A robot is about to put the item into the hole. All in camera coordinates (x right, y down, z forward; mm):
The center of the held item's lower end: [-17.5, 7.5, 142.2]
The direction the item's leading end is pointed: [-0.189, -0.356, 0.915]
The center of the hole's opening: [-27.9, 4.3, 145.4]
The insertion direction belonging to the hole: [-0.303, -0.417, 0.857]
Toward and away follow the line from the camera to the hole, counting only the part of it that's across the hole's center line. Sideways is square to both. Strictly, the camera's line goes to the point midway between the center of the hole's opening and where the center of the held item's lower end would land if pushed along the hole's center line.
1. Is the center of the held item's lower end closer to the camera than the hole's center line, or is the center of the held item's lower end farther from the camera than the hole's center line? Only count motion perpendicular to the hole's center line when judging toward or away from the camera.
farther

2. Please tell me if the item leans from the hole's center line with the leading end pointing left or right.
right

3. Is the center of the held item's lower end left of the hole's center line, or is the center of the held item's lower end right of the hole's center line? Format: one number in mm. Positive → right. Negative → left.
8.0

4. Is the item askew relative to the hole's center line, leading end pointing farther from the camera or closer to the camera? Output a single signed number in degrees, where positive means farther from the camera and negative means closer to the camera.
6
